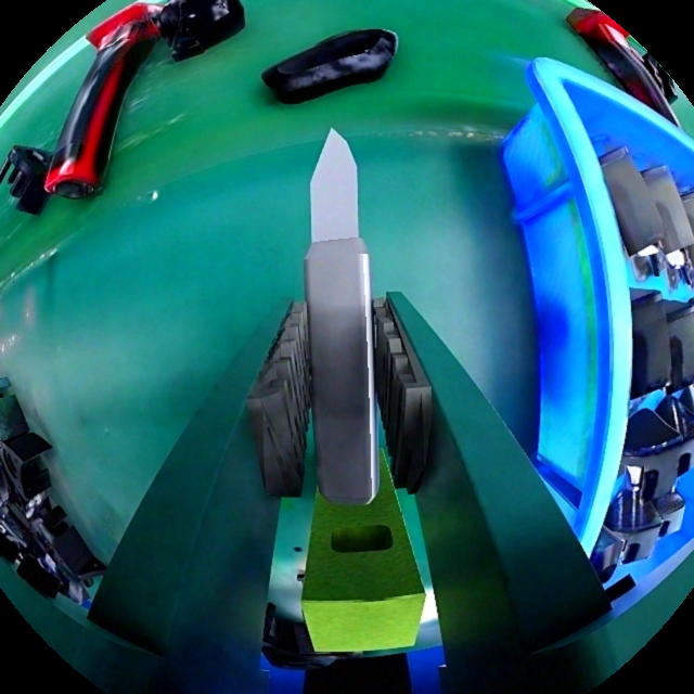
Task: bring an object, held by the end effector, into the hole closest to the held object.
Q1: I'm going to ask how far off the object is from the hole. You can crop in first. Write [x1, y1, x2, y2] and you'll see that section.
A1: [200, 300, 510, 610]
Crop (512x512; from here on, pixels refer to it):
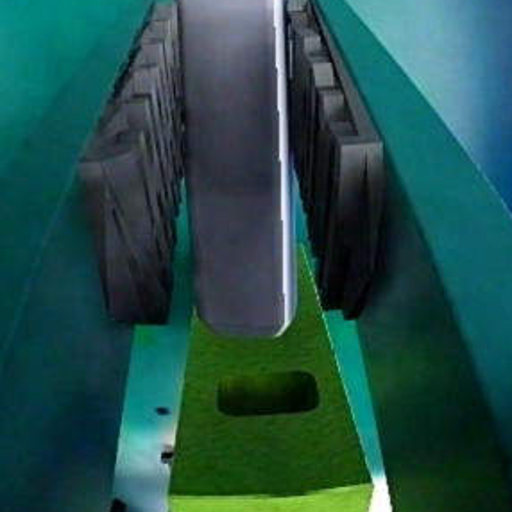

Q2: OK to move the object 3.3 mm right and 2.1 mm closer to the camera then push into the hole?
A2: No. Roll the object 11 degrees counterclockwise, as seen from its back end. Then make that move, and slide it straight in.

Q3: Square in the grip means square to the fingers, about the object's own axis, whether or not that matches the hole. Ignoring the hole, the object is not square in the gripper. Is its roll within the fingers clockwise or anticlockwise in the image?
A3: Clockwise

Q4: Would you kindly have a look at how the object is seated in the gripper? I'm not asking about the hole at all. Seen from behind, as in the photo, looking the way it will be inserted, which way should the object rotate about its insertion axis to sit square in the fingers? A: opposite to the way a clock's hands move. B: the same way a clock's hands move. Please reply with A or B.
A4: A

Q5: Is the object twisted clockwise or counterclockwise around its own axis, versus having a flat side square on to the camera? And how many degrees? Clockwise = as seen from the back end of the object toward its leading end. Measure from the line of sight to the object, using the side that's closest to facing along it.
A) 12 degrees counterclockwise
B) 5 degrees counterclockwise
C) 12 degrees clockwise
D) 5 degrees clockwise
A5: C
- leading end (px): (248, 325)
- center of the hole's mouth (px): (267, 393)
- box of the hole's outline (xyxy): [216, 369, 322, 416]
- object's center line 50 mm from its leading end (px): (234, 59)
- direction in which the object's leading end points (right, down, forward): [0.05, 1.00, 0.08]
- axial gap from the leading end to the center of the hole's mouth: 16.5 mm
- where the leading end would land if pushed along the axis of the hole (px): (251, 387)
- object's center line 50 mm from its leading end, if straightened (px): (235, 60)
